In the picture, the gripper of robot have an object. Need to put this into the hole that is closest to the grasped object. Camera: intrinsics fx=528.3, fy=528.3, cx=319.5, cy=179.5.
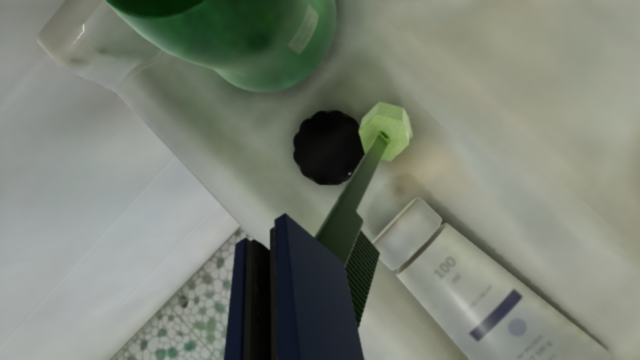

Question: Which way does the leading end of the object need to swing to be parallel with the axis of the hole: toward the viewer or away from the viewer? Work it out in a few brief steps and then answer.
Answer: If it were straight, the object would be seen about 18° from end-on
It's seen about 14° from end-on
Its tail end leans 18 - 14 = 4° toward the viewer, so its leading end points away from the viewer
Final answer: Toward
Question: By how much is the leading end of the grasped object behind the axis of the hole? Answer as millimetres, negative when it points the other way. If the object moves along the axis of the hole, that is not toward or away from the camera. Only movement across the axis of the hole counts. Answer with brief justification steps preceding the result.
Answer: Leading end at (381, 140), hole at (383, 138)
Gap along the axis ≈ 0.6 mm
Pushed straight in, it lands at (381, 140)
Its miss has a component of 2.8 px away from the viewer
Scale that way ≈ 1.59 px/mm
Offset = 2.8 / 1.59 = 1.8 mm
Final answer: 1.8
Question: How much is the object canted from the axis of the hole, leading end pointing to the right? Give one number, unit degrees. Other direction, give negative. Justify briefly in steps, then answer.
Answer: Leading end at (381, 140)
50 mm back along its center line: (370, 161)
If it were straight, that would be at (376, 170)
The difference has a component of 7.4 px to the left
At about 1.95 px/mm, that's 7.4 / 1.95 = 3.8 mm
Its tail end leans asin(3.8 / 50) = 4° that way, so its leading end points to the right
Final answer: 4
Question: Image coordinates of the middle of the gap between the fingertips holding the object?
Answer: (291, 256)
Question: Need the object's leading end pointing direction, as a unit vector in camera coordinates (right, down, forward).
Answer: [0.22, -0.28, 0.93]
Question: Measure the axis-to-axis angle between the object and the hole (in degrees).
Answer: 7
